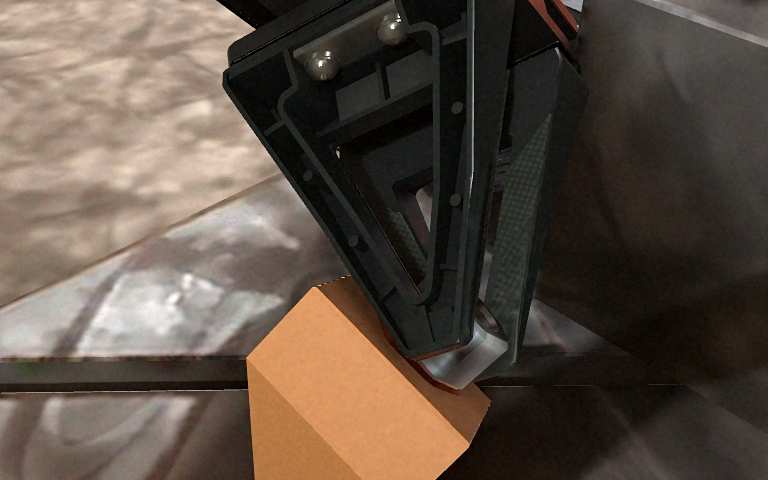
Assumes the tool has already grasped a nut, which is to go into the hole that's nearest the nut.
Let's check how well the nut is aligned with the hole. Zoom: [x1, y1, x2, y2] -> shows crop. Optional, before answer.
[340, 300, 480, 440]
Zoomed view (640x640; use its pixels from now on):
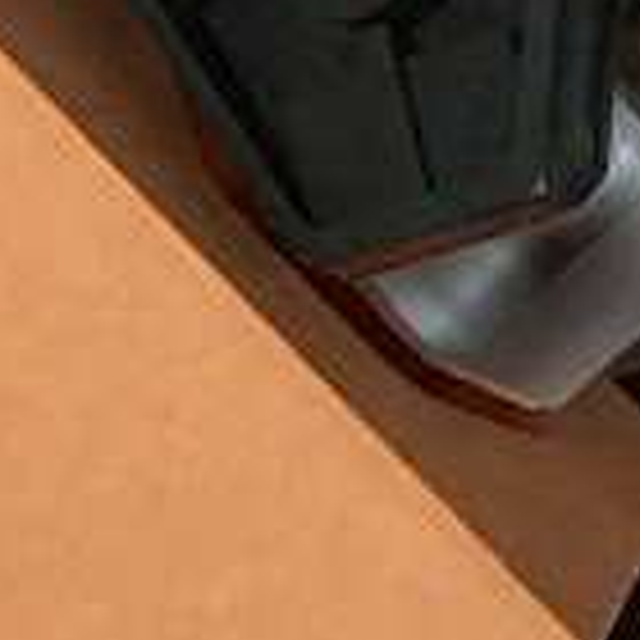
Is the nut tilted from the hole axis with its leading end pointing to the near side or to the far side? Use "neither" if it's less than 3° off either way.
neither
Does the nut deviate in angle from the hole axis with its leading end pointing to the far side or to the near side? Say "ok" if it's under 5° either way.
ok
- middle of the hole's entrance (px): (360, 247)
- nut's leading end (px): (381, 237)
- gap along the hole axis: 1.2 mm
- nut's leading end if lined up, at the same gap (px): (376, 231)
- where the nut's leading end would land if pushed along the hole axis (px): (365, 253)
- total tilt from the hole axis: 3.4°
